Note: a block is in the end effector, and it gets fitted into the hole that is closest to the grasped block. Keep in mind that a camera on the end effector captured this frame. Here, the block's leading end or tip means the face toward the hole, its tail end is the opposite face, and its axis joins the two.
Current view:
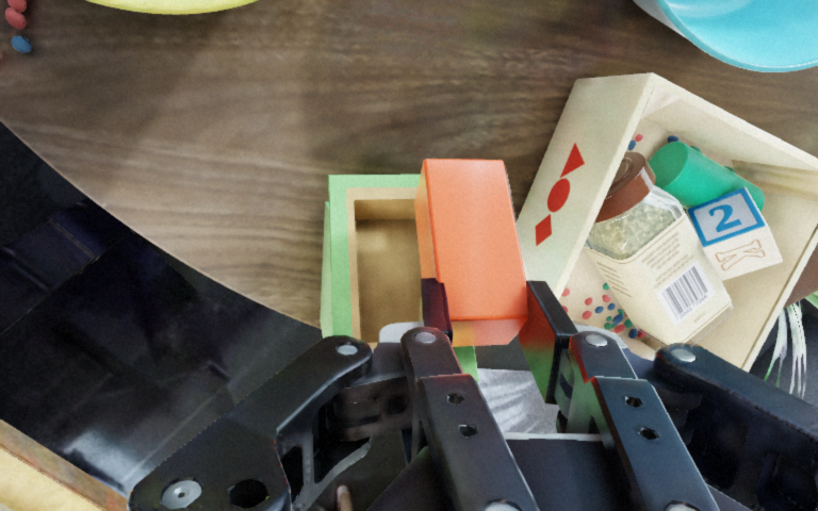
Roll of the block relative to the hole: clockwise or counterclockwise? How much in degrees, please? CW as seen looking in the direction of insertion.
0°

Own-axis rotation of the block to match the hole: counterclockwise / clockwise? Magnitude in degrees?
0°

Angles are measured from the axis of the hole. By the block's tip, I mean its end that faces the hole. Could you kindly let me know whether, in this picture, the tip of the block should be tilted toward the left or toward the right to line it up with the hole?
The tip should be tilted toward the right.

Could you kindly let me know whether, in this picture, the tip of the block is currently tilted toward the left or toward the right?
The tip is tilted toward the left.

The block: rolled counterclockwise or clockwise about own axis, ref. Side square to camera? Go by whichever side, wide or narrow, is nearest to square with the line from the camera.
counterclockwise
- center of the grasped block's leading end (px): (458, 269)
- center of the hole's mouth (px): (396, 265)
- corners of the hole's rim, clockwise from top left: (353, 199), (427, 198), (444, 338), (360, 343)
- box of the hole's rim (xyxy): [353, 198, 444, 343]
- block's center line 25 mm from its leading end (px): (474, 238)
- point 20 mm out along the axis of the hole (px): (401, 241)
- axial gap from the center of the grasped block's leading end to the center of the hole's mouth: 7.0 mm
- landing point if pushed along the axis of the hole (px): (454, 277)
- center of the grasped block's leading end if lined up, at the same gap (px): (398, 257)
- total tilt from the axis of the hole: 2°
